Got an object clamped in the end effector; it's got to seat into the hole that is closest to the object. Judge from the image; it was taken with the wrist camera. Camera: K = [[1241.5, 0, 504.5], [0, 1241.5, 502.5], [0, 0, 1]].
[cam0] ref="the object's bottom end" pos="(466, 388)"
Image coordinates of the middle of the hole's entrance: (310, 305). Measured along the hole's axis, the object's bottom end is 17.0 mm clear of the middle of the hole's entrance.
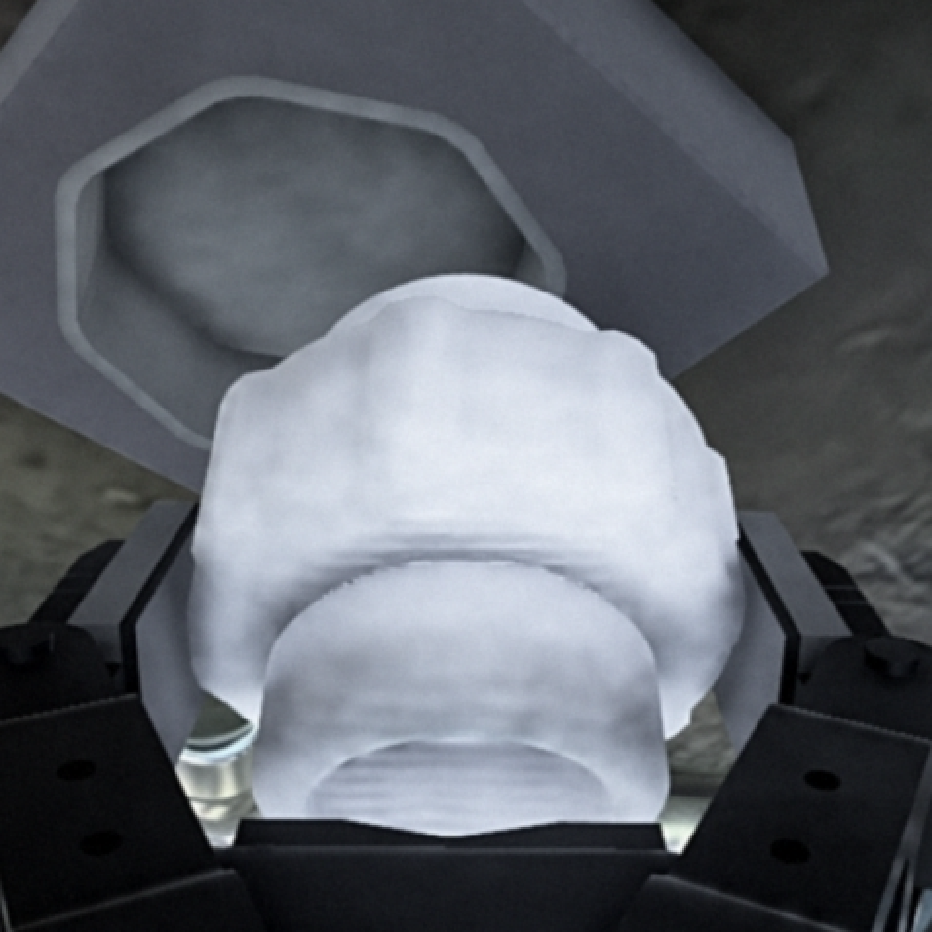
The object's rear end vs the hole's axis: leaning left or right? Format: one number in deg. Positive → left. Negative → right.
1

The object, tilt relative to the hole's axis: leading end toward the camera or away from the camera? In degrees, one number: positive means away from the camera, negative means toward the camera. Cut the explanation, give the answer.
3

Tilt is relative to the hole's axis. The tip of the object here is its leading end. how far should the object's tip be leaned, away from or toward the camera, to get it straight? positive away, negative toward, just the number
-3°
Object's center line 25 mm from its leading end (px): (464, 525)
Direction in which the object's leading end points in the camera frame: [-0.01, -0.74, 0.67]
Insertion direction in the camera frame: [-0.02, -0.77, 0.63]
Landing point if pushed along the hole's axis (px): (465, 305)
